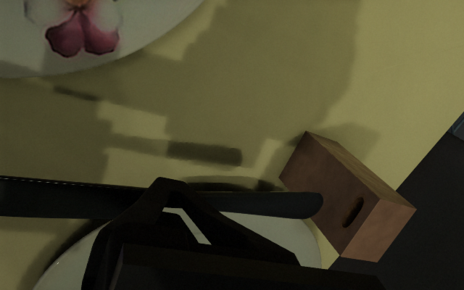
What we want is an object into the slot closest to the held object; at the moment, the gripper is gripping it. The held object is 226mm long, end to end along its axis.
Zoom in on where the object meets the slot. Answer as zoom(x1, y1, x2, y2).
zoom(220, 130, 380, 290)
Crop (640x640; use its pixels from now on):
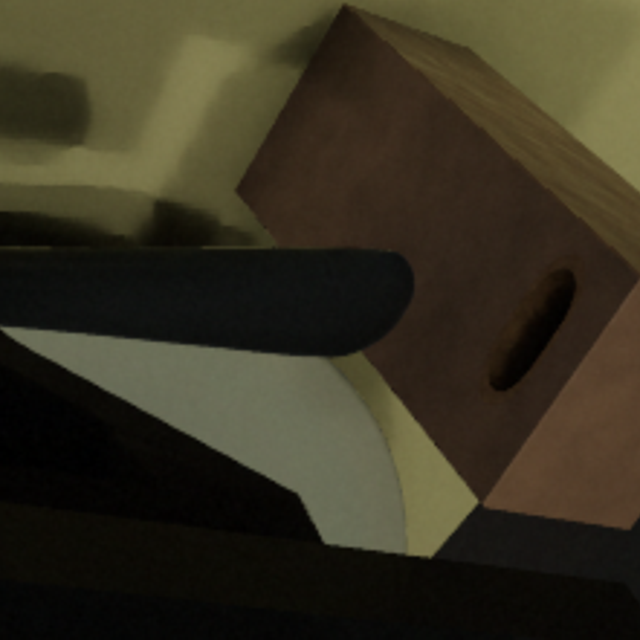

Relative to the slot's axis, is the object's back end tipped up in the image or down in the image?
down

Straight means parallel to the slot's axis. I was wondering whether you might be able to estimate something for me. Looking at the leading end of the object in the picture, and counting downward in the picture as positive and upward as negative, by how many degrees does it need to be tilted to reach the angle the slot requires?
+7.7°

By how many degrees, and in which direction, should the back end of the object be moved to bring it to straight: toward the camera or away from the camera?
3.9°, away from the camera

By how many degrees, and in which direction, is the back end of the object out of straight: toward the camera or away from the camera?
3.9°, toward the camera

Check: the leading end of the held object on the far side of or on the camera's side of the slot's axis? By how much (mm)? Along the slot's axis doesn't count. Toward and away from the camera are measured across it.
4 mm to the far side

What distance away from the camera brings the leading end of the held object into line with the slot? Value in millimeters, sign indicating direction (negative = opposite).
-4
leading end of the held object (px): [405, 306]
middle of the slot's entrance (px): [531, 330]
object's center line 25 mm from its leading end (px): [290, 301]
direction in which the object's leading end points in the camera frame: [0.83, 0.12, 0.55]
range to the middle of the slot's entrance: 26.7 cm
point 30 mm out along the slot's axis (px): [399, 299]

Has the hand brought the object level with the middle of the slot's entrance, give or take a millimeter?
no
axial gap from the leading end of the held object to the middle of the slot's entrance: 25 mm
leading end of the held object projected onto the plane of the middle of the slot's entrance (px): [513, 331]
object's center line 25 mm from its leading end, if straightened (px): [286, 277]
